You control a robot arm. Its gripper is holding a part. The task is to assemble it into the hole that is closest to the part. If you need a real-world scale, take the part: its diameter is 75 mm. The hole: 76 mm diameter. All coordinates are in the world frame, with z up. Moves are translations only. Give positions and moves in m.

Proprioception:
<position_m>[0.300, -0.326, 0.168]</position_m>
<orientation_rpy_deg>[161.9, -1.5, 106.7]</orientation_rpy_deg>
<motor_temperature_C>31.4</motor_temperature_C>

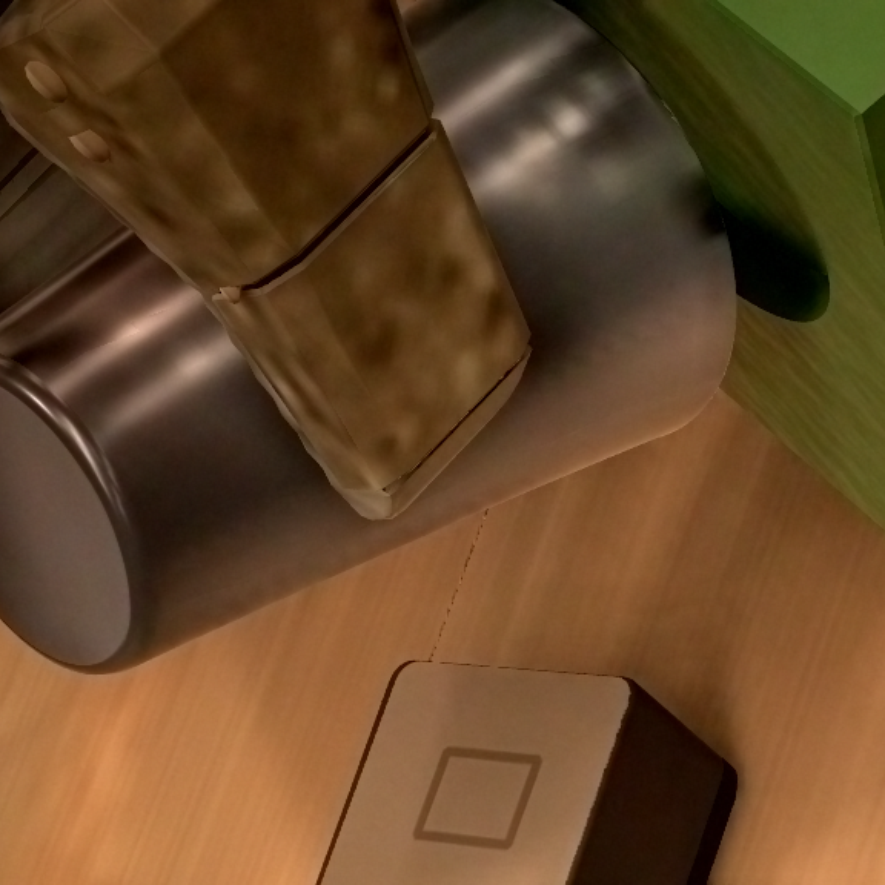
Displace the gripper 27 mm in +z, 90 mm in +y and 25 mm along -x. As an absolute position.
[0.275, -0.236, 0.195]
